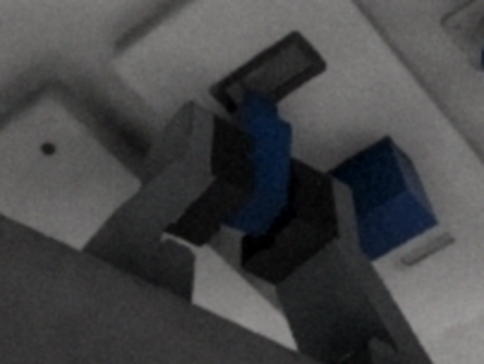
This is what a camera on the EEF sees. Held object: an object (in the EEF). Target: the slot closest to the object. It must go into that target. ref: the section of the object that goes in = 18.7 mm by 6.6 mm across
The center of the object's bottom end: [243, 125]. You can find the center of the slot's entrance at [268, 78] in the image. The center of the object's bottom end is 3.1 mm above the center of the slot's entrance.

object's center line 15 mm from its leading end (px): [248, 171]
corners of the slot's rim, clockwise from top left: [222, 90], [294, 42], [314, 66], [243, 113]
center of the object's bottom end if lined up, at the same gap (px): [269, 86]
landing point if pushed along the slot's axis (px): [242, 117]

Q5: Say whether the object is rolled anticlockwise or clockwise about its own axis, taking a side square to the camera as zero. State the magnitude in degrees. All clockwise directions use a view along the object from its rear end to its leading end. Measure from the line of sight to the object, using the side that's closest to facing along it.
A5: 31.9° clockwise

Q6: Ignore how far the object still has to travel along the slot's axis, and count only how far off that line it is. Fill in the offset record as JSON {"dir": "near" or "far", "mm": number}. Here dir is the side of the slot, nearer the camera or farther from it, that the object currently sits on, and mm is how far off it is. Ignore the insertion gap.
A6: {"dir": "far", "mm": 9.4}

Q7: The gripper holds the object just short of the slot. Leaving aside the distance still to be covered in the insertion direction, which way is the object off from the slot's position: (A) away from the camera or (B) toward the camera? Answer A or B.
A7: A

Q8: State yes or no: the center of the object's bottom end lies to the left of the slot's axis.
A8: yes

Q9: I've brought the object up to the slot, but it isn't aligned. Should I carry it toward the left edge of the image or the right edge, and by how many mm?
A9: The right edge, 6.7 mm

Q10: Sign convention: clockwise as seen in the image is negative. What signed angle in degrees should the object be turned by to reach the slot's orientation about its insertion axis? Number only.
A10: -25.8
